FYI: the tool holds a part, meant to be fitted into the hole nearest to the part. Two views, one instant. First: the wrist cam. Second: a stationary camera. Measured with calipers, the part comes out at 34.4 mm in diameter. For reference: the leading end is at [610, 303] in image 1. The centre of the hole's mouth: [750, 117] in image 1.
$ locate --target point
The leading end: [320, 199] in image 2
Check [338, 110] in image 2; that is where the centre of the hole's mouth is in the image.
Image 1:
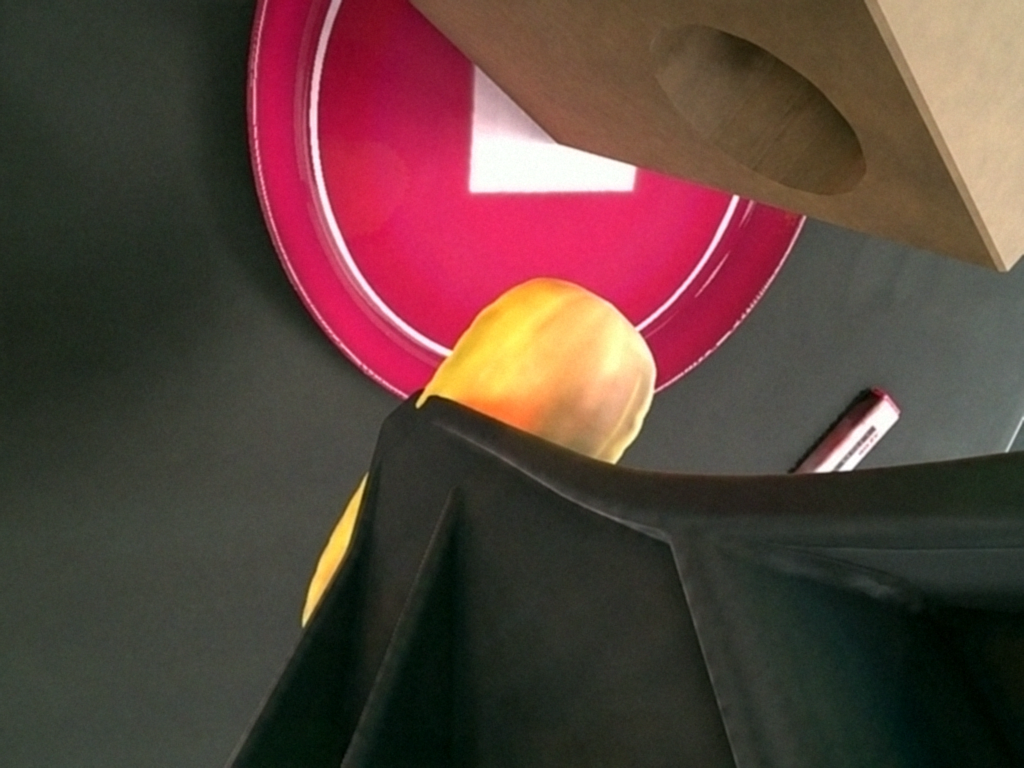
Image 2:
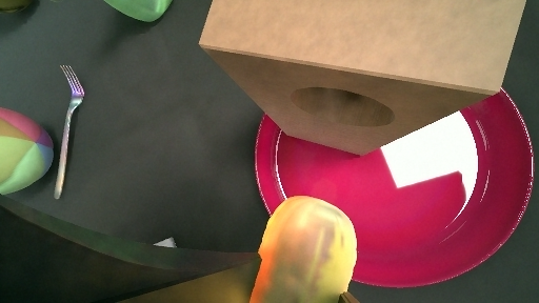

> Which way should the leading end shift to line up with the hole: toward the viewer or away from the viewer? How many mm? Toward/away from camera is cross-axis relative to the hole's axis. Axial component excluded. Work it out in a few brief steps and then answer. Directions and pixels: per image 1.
Image 1: leading end at [610, 303], hole at [750, 117]
Image 2: leading end at [320, 199], hole at [338, 110]
Let g be the gap along the axis, d the offset away from image 1's camera, and s the offset to the right in image 1
s ≈ 0.3 mm
In image 1 it looks 33.8 mm out along the axis: 0.93 g + 0.36 d = 33.8
In image 2 it looks 3.8 mm across the axis (right is positive): 0.63 d + 0.78 s = 3.8
Solving: g = 34.2 mm, d = 5.7 mm
Answer: toward, 5.7 mm
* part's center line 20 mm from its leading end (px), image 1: [538, 396]
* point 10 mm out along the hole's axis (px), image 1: [707, 173]
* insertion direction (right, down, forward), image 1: [0.59, -0.79, -0.16]
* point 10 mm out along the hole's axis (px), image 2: [330, 135]
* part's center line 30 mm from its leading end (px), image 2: [297, 274]
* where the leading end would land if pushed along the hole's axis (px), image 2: [346, 115]
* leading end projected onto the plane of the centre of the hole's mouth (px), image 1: [742, 130]
